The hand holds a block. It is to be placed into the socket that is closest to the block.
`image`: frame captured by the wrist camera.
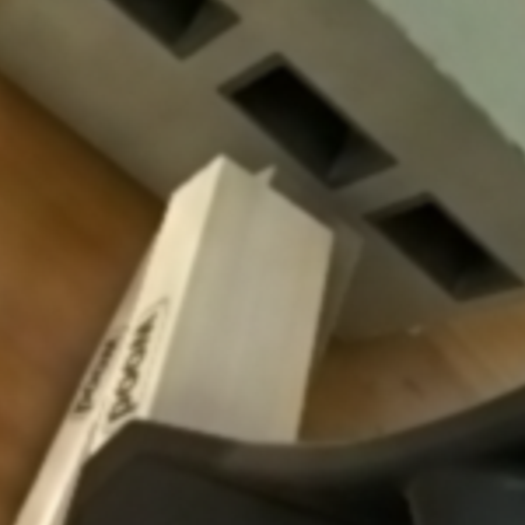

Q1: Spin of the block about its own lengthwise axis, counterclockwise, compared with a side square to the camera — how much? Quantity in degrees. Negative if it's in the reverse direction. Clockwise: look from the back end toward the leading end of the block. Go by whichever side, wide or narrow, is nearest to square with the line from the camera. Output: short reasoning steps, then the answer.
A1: Across its leading end, its midline runs from (196, 172) to (308, 249)
Square to the camera, that would run from (183, 193) to (325, 230)
So it's rolled about 29° clockwise
Answer: -29
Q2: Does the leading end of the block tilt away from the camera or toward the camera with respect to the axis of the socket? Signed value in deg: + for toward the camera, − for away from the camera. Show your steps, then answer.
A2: If it were straight, the block would be seen about 58° from end-on
It's seen about 49° from end-on
Its back end leans 58 - 49 = 9° toward the camera, so its leading end points away from the camera
Answer: -9
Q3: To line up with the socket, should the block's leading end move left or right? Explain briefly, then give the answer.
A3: Leading end at (254, 212), socket at (306, 125)
Gap along the axis ≈ 21.2 mm
Pushed straight in, it lands at (296, 122)
Its miss has a component of 10.4 px left
Scale that way ≈ 5.56 px/mm
Offset = 10.4 / 5.56 = 1.9 mm
Answer: right
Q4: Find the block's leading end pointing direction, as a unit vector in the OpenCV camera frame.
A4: [0.17, -0.77, 0.61]
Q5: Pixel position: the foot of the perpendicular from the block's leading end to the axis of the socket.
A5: (264, 215)
